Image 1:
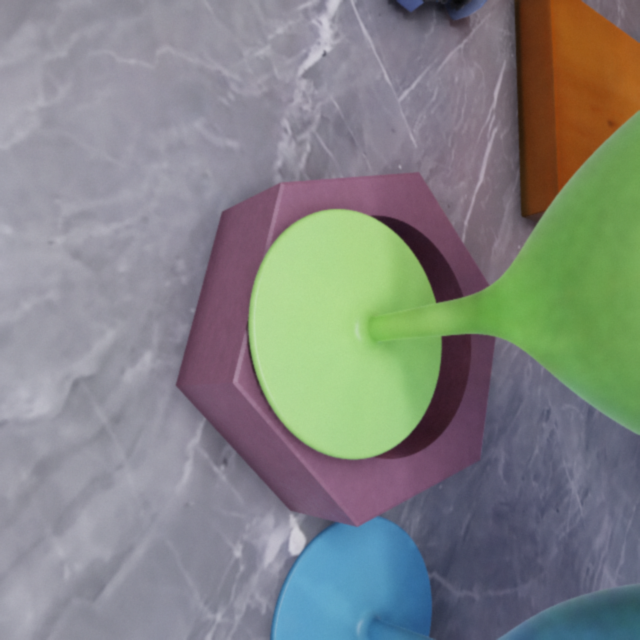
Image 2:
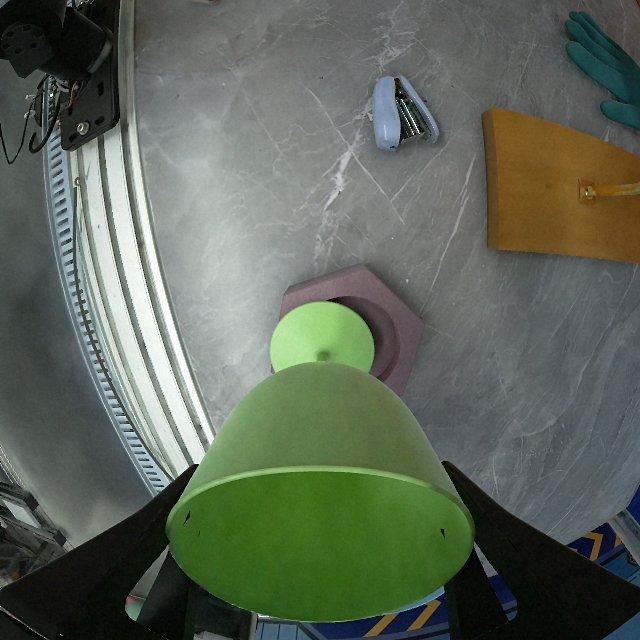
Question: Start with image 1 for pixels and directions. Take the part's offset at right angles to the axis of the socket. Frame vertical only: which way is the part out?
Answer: Toward the top
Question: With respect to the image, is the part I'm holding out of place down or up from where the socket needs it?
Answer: up
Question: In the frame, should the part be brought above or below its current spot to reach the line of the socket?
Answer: Below
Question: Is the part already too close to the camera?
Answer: Yes
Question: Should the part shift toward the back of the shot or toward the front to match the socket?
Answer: Toward the back
